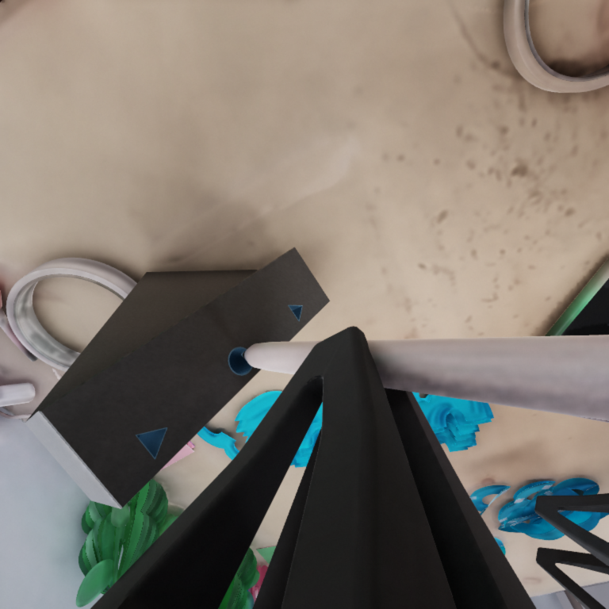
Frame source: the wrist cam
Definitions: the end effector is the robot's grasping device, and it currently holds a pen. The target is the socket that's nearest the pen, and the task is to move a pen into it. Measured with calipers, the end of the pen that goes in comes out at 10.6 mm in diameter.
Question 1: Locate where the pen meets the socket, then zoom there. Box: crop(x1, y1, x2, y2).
crop(210, 290, 320, 400)
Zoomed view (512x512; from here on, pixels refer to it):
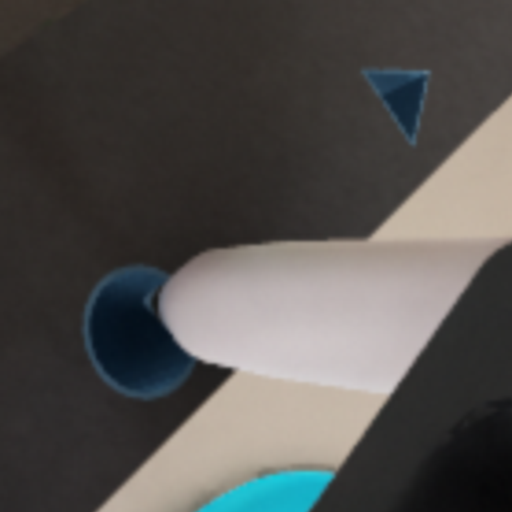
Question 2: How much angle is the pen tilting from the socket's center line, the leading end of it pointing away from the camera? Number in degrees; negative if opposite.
15.4
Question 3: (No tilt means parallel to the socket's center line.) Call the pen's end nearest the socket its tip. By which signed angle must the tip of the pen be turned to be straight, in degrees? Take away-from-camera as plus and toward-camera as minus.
-15.4°
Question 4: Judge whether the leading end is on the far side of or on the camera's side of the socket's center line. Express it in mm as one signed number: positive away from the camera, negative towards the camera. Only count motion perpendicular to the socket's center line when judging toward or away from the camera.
1
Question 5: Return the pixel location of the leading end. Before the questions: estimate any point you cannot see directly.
(149, 300)
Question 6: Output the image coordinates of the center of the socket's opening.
(143, 331)
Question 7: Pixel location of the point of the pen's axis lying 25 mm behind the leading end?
(260, 307)
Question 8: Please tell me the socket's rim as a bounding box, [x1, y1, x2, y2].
[89, 271, 194, 392]
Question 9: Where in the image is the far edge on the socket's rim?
(190, 311)
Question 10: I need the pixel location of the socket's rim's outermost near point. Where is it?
(93, 352)
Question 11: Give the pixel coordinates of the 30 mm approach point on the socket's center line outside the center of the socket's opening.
(335, 253)
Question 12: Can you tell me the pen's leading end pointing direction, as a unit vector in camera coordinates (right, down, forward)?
[-0.52, 0.10, 0.85]
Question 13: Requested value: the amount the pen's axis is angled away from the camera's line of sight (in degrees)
21.1
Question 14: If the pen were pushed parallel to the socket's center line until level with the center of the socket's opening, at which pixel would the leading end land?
(140, 305)
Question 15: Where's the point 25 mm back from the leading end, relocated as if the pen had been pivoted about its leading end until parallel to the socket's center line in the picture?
(307, 233)
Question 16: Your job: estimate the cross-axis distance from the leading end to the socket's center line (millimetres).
3
